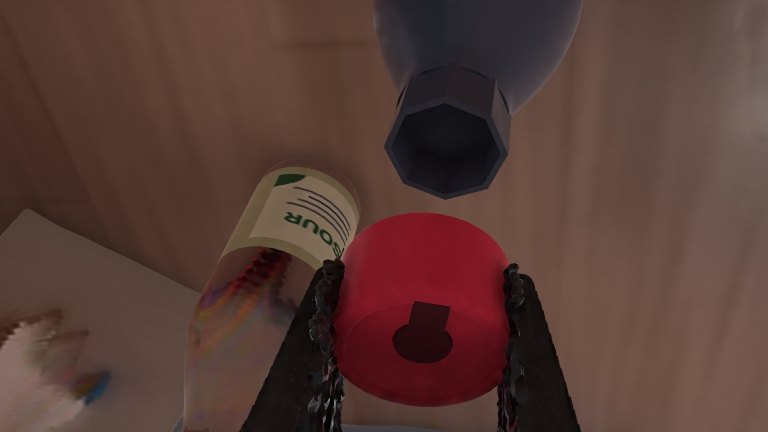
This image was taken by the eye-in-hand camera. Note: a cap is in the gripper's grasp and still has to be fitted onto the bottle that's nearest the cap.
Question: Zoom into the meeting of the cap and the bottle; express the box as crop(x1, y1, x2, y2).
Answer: crop(270, 10, 660, 400)
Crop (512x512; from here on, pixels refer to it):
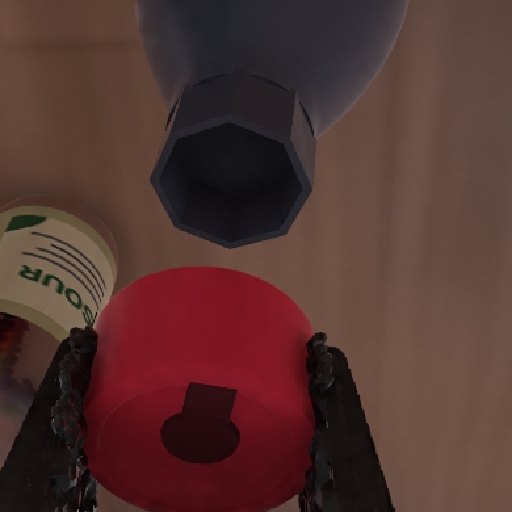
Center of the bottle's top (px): [229, 185]
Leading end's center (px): [204, 348]
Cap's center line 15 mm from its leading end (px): [198, 429]
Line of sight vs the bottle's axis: 35 deg
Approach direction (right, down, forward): [0.18, -0.64, 0.75]
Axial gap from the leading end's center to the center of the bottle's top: 30.7 mm
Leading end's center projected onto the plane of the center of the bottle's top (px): [229, 221]
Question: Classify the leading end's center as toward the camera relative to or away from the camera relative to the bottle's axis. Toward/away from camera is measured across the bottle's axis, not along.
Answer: Away
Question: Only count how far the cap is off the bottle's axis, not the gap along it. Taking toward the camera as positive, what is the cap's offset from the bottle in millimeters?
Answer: -7.2 mm
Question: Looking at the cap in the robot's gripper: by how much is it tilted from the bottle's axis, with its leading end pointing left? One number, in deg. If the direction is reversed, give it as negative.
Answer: 5
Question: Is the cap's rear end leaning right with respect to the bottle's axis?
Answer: Yes
